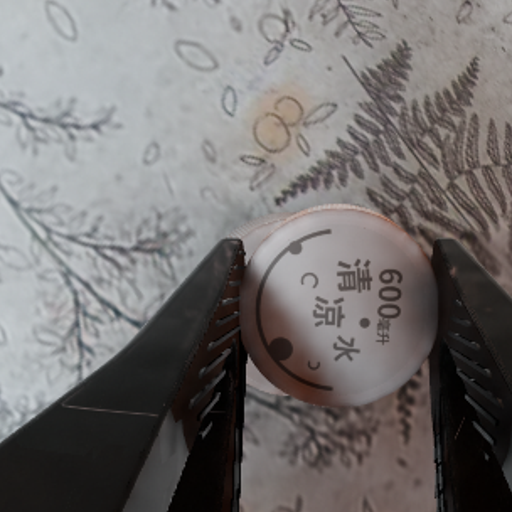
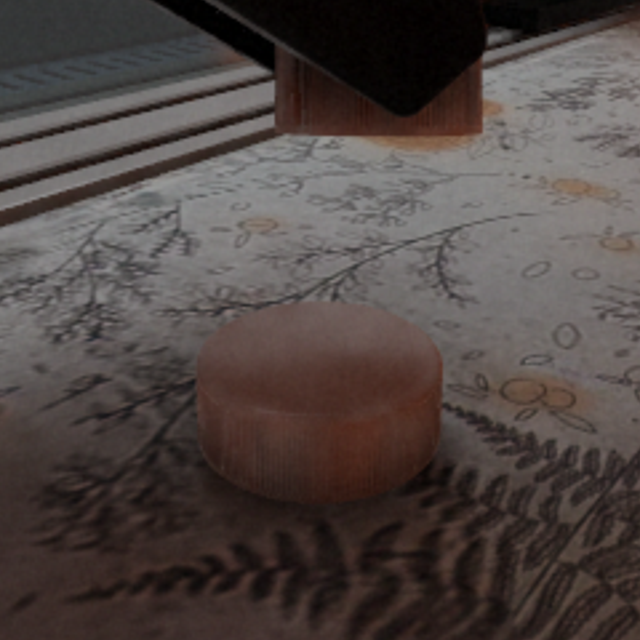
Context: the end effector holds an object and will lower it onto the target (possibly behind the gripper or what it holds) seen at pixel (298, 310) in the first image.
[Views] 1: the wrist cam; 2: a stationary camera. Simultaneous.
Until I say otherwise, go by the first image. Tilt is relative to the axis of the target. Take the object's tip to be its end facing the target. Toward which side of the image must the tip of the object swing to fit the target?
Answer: Left
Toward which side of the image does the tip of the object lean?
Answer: Right
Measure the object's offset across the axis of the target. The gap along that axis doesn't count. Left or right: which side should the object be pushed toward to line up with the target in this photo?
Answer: right
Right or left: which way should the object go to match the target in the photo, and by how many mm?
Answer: Right, 1.1 mm
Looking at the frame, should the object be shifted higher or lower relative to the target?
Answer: Lower
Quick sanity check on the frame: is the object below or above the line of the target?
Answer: Above
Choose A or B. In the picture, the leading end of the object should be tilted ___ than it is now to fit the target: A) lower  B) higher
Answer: B
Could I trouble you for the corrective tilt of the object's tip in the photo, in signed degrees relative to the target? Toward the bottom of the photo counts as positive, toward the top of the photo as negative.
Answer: -2°
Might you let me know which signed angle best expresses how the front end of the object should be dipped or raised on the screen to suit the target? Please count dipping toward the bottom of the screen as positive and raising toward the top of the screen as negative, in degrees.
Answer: -2°
